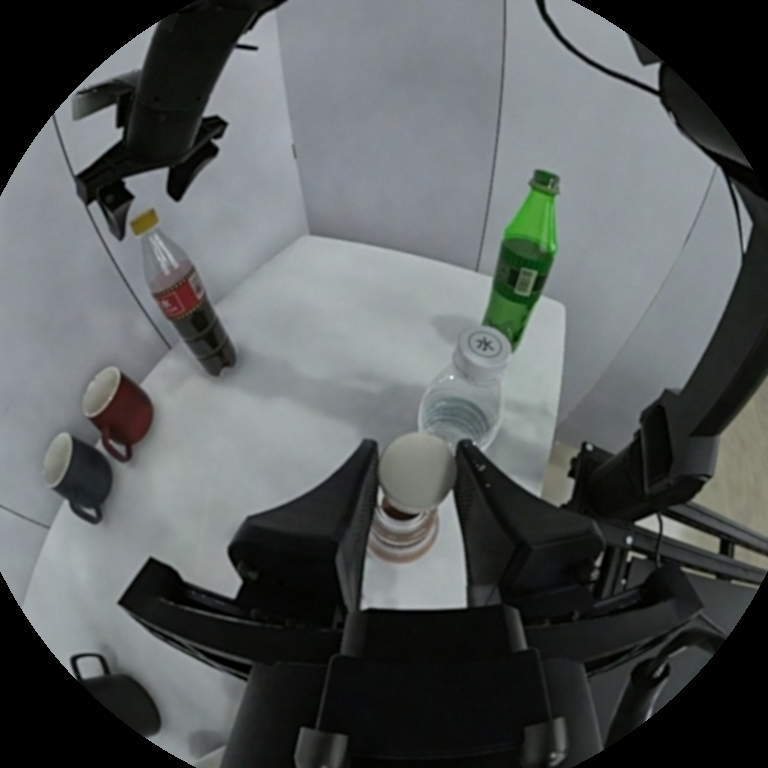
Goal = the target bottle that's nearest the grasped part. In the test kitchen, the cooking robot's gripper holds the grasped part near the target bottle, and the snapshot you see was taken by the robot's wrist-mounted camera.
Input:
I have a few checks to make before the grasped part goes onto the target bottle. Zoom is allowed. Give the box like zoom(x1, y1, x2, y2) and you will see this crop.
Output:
zoom(310, 370, 470, 530)
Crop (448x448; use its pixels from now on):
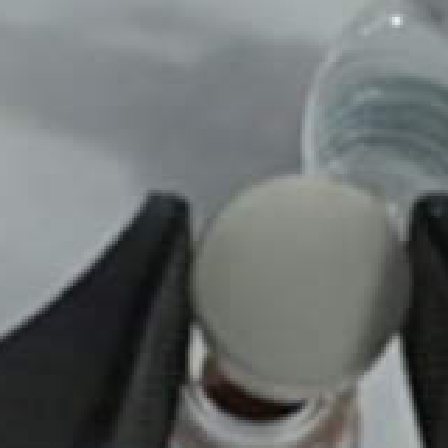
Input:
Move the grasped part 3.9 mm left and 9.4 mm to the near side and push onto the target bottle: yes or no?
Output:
No. Swing the grasped part's top 3 deg to the far side, pivoting on its lower end. Then make that move, and guide it straight on.
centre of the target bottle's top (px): [260, 358]
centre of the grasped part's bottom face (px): [296, 301]
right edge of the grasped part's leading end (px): [397, 316]
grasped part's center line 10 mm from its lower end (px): [299, 284]
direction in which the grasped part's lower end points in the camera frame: [0.06, 0.53, 0.84]
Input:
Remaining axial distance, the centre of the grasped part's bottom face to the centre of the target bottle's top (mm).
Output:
Can't tell exactly when looking along the axis: roughly 0 to 7 mm. A side view would help.
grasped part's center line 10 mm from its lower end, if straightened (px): [301, 281]
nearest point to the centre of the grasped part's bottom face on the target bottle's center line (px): [261, 354]
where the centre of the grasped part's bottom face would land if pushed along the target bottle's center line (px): [295, 305]
